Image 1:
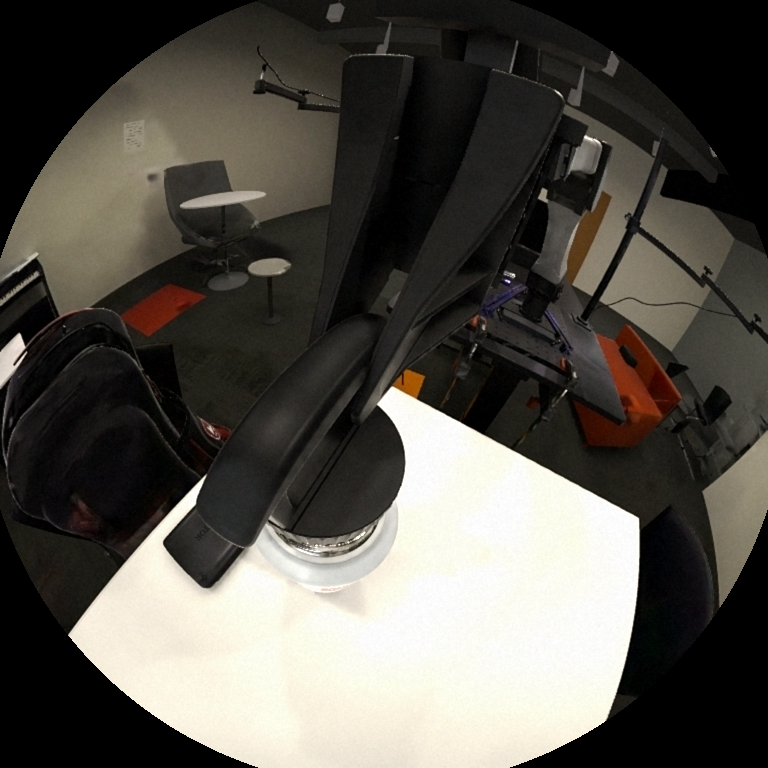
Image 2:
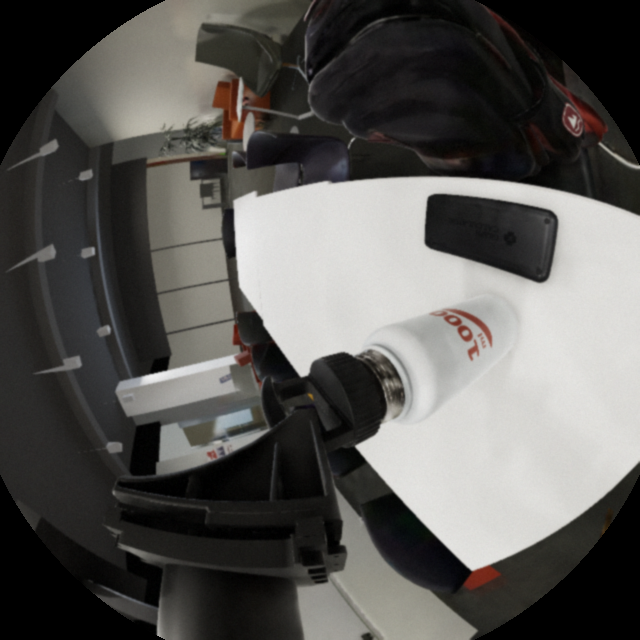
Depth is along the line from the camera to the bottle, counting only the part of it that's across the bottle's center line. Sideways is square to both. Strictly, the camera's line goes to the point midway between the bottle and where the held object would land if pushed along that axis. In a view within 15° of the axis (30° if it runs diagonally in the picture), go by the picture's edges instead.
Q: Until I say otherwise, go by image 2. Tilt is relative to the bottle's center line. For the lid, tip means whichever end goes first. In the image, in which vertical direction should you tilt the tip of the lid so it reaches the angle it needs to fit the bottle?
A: Up
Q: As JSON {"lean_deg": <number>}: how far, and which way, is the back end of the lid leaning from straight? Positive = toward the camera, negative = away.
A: {"lean_deg": -2}
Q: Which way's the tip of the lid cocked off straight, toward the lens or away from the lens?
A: Toward
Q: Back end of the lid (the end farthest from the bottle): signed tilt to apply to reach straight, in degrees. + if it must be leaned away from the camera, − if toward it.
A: -2°
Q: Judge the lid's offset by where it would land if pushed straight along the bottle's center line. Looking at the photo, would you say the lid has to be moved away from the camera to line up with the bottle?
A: Yes
